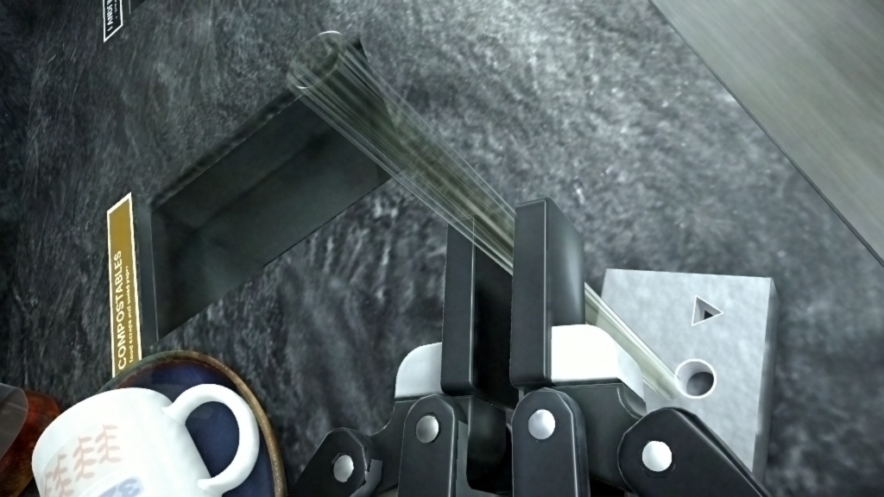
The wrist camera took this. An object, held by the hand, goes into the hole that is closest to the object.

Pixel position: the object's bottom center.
x=668, y=386
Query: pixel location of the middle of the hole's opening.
x=695, y=378
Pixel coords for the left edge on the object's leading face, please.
x=654, y=388
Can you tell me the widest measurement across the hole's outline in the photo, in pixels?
37
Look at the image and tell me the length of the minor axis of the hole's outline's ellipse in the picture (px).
35
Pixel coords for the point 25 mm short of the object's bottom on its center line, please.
x=651, y=370
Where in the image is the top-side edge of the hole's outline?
x=692, y=361
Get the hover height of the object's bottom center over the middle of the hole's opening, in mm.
9.7
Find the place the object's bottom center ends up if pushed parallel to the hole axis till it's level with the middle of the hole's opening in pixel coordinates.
x=674, y=391
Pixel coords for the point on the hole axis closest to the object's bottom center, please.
x=689, y=372
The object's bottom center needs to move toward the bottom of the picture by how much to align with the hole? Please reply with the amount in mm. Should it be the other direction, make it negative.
-4.1
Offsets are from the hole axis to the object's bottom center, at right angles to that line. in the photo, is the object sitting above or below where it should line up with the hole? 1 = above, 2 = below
2
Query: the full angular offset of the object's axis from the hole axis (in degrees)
0
